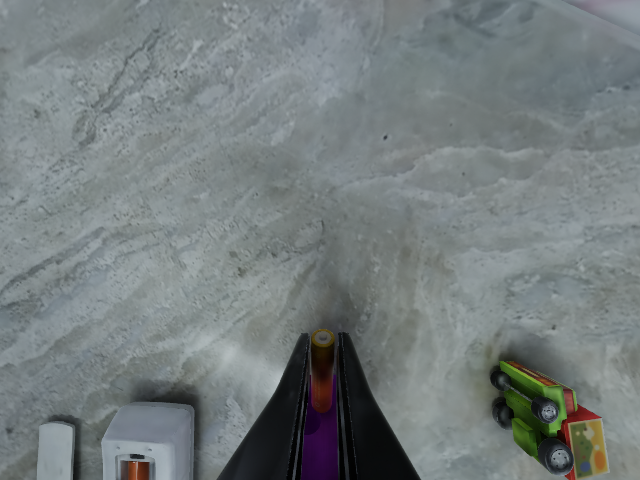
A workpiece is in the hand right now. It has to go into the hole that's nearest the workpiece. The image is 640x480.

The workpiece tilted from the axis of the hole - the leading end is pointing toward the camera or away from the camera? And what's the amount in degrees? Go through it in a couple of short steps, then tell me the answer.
Leading end at (321, 402)
30 mm back along its center line: (322, 359)
If it were straight, that would be at (323, 352)
The difference has a component of 5.8 px toward the camera
At about 1.68 px/mm, that's 5.8 / 1.68 = 3.5 mm
Its tail end leans asin(3.5 / 30) = 7° that way, so its leading end points away from the camera
=> away, 7°
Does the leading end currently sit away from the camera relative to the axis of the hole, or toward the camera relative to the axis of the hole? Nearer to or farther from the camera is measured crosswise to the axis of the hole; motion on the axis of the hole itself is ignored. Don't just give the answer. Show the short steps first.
Leading end at (321, 402), hole at (307, 419)
Gap along the axis ≈ 2.3 mm
Pushed straight in, it lands at (321, 406)
Its miss has a component of 13.6 px away from the camera
Scale that way ≈ 2.12 px/mm
Offset = 13.6 / 2.12 = 6.4 mm
=> away
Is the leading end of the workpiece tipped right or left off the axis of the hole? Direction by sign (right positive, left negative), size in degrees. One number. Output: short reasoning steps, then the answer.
Leading end at (321, 402)
30 mm back along its center line: (322, 359)
If it were straight, that would be at (323, 352)
The difference has a component of 0.7 px left
At about 2.14 px/mm, that's 0.7 / 2.14 = 0.3 mm
Its tail end leans asin(0.3 / 30) = 1° that way, so its leading end points right
=> 1
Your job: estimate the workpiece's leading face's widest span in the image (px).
22 px
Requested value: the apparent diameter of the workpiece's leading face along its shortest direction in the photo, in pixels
20 px
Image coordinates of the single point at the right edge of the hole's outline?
(321, 419)
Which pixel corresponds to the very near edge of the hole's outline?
(306, 435)
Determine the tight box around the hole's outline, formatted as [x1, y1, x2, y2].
[294, 405, 321, 435]
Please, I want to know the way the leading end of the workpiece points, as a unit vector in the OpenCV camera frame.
[-0.01, 0.94, 0.35]
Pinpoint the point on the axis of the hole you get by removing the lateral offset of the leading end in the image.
(307, 415)
